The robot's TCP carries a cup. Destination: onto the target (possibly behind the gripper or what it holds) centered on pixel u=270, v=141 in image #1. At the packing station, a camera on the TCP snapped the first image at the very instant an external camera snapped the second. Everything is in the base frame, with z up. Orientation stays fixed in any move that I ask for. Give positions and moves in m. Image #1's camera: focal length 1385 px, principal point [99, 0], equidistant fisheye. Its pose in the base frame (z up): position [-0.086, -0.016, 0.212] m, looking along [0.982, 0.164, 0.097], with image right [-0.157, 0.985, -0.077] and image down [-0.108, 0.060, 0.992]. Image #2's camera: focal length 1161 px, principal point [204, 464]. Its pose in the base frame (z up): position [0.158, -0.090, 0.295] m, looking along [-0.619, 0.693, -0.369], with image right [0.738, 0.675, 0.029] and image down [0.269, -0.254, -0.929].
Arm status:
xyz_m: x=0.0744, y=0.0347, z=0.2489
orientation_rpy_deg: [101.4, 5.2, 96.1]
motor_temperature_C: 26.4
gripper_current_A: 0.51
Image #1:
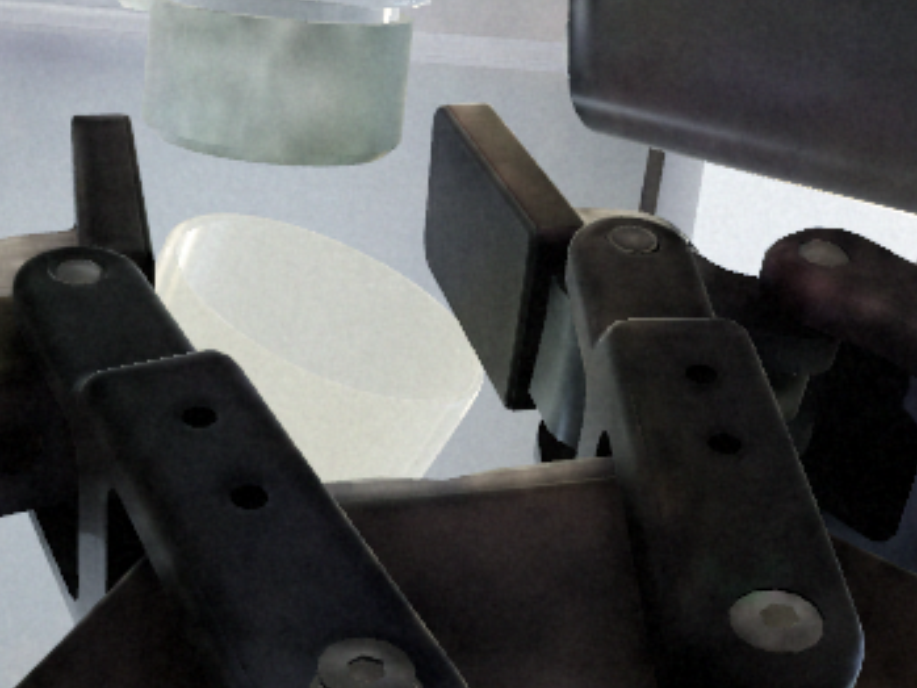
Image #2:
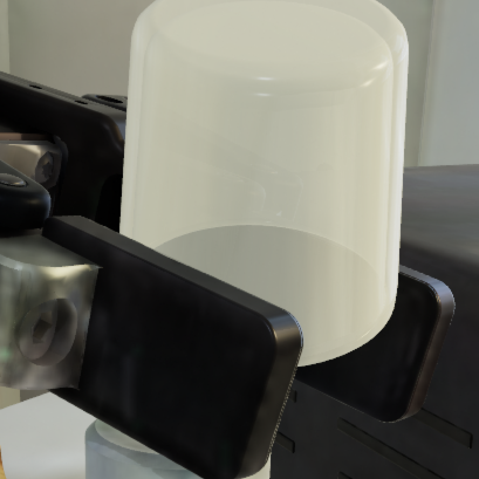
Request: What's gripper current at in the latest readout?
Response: 0.51 A
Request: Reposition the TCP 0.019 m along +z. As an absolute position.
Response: x=0.0744, y=0.0347, z=0.2679
